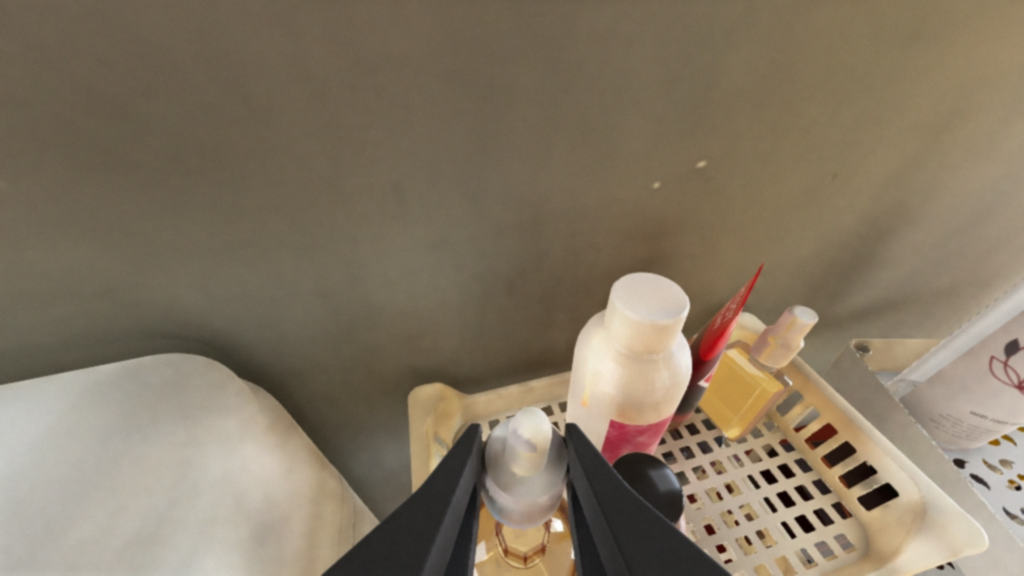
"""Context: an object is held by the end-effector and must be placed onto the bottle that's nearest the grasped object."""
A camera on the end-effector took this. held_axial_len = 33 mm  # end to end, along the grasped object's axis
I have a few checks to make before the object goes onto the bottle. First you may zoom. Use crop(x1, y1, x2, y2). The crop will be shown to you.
crop(370, 326, 620, 576)
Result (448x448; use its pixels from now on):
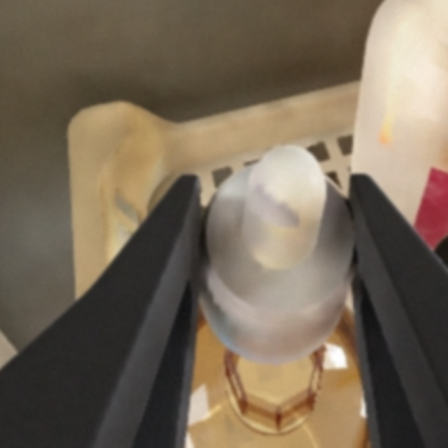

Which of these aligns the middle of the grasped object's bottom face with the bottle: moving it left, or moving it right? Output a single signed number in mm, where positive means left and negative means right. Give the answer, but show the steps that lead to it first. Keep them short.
Bottom at [272, 277], bottle at [273, 352]
Gap along the axis ≈ 32.2 mm
Pushed straight on, it lands at [273, 342]
Its miss has a component of 0.8 px left
Scale that way ≈ 5.08 px/mm
Offset = 0.8 / 5.08 = 0.2 mm
=> -0.2

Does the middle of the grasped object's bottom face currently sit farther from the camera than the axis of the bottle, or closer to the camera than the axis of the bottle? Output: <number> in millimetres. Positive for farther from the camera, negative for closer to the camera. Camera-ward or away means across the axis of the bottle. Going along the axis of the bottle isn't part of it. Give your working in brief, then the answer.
Bottom at [272, 277], bottle at [273, 352]
Gap along the axis ≈ 32.2 mm
Pushed straight on, it lands at [273, 342]
Its miss has a component of 9.8 px farther from the camera
Scale that way ≈ 5.83 px/mm
Offset = 9.8 / 5.83 = 1.7 mm
=> 1.7

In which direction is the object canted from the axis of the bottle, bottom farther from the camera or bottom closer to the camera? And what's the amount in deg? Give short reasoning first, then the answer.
If it were straight, the object would be seen about 20° from end-on
It's seen about 20° from end-on
Its tail end leans 20 - 20 = 0°
=> 0°

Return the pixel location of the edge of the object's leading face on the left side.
[198, 277]

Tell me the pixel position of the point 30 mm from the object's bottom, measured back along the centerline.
[272, 191]

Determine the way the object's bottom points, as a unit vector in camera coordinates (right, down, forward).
[0.02, 0.74, 0.67]

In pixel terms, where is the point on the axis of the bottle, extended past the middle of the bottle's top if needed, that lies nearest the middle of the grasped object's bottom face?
[273, 289]
